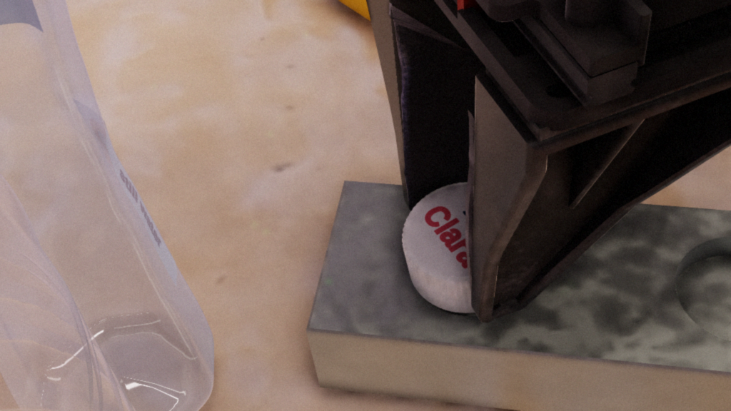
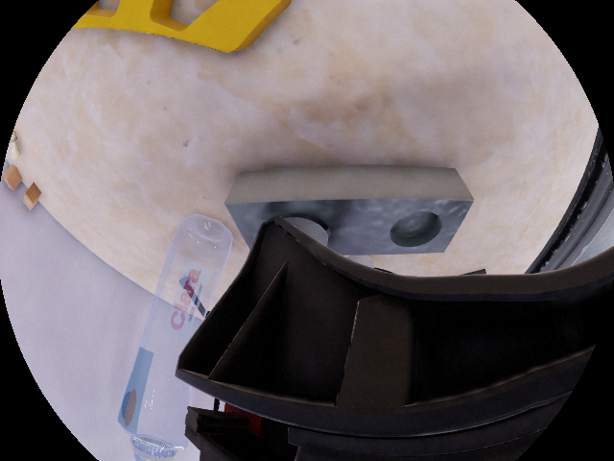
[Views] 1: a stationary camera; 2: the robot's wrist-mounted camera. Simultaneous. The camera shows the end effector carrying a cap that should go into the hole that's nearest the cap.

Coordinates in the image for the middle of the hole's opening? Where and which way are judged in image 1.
(471, 263)
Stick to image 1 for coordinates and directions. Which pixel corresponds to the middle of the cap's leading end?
(470, 259)
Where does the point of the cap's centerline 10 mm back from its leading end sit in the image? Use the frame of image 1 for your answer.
(465, 236)
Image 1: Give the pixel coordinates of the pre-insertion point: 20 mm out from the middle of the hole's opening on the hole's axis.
(470, 212)
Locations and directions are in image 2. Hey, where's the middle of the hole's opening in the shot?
(301, 232)
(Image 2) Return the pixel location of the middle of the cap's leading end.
(300, 235)
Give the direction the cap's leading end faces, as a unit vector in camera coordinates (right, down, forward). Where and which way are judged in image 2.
[0.17, -0.81, 0.57]
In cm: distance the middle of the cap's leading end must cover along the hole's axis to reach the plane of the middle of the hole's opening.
0.18 cm
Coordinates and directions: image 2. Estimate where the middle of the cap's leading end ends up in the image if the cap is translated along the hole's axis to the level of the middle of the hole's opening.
(300, 232)
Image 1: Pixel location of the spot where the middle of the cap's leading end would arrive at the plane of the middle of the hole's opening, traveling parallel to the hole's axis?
(470, 264)
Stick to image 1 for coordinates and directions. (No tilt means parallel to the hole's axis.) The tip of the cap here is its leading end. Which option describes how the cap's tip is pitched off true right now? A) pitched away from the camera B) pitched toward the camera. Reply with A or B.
A
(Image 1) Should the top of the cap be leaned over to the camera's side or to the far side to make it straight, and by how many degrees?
To the far side, 2 degrees.
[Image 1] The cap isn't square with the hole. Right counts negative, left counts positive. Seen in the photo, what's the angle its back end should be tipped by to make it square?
-6°
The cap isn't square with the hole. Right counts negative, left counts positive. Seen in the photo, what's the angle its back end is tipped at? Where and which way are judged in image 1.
6°
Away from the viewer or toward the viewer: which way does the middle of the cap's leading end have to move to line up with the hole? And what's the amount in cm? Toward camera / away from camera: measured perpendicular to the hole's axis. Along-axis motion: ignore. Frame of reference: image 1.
0.01 cm away
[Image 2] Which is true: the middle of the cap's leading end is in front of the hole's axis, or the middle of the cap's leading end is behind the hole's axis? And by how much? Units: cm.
0.03 cm behind
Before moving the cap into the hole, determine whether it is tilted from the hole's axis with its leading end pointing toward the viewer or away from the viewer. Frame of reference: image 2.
toward
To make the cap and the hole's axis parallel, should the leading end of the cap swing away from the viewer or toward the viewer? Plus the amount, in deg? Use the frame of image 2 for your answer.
4° away
